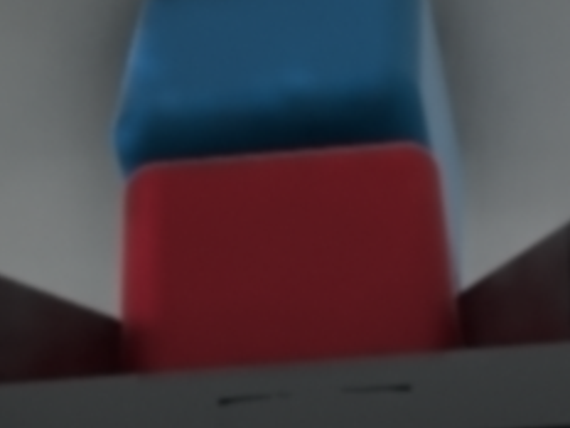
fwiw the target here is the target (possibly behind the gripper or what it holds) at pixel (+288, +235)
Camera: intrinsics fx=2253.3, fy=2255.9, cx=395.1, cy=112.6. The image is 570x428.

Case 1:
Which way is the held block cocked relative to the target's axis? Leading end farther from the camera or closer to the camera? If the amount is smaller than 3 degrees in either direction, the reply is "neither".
closer

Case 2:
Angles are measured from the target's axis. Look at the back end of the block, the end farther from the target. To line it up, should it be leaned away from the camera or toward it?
Toward it

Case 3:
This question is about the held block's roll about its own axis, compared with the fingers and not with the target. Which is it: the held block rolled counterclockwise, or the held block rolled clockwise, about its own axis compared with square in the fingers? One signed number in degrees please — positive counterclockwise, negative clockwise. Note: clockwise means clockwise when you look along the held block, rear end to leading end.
0.9

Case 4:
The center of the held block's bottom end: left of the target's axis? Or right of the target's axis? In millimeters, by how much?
0.4 mm right

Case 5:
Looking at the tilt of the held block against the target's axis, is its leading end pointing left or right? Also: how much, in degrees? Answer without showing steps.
6.5 degrees left

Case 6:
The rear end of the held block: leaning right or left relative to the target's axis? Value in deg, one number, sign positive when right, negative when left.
6.5

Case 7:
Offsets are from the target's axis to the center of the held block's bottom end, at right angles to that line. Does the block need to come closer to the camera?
No.

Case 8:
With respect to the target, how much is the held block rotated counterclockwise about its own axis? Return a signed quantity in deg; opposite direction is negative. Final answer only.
-7.5

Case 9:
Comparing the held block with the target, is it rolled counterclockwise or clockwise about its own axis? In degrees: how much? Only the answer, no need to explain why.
7.5 degrees clockwise

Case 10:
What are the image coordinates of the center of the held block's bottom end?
[291, 256]

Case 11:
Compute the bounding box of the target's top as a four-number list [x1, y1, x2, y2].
[108, 90, 459, 369]

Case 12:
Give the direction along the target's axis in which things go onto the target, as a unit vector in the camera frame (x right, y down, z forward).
[0.02, -0.52, 0.85]

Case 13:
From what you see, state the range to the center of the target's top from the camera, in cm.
19.2 cm

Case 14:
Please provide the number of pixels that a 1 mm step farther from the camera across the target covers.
9.7

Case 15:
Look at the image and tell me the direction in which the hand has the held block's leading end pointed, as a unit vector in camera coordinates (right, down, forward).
[-0.07, -0.66, 0.74]

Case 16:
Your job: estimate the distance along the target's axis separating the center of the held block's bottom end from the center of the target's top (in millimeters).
5.5

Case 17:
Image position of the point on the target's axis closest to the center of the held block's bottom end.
[284, 273]

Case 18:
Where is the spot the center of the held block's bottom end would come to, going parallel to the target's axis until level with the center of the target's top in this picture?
[295, 218]

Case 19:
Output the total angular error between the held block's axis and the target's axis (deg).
11.6
